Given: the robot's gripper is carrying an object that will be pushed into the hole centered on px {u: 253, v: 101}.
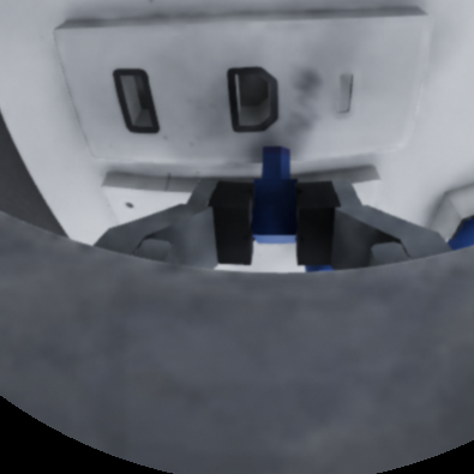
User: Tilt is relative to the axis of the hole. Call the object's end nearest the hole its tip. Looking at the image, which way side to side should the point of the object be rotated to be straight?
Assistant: Left
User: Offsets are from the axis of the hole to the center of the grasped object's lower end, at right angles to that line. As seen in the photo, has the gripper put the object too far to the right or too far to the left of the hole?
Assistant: It has put it too far to the right.
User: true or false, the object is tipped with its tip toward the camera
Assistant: true
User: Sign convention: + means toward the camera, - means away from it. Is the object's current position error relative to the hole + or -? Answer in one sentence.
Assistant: The error is -.
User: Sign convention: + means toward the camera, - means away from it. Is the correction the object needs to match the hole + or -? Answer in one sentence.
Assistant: The correction is +.
